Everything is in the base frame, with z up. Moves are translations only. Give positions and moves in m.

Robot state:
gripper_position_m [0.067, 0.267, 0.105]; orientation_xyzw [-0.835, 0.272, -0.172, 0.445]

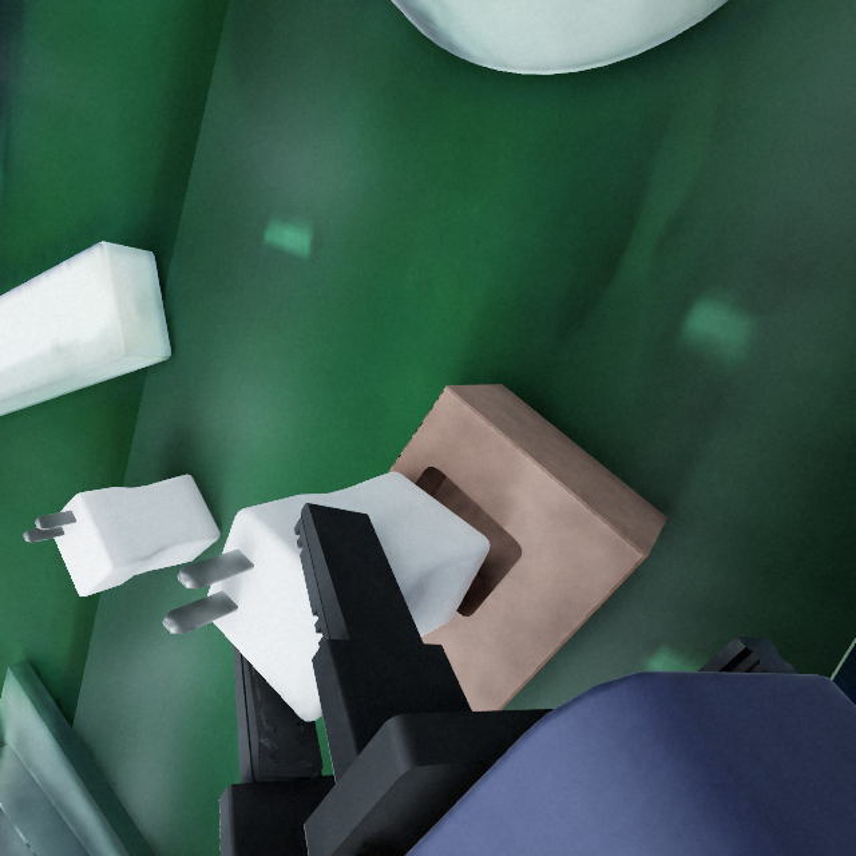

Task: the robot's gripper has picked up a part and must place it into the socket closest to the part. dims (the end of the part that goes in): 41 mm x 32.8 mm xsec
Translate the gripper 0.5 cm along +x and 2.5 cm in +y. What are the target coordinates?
[0.072, 0.292, 0.105]

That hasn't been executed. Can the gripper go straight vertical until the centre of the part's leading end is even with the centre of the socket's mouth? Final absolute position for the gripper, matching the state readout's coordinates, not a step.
[0.067, 0.267, 0.096]
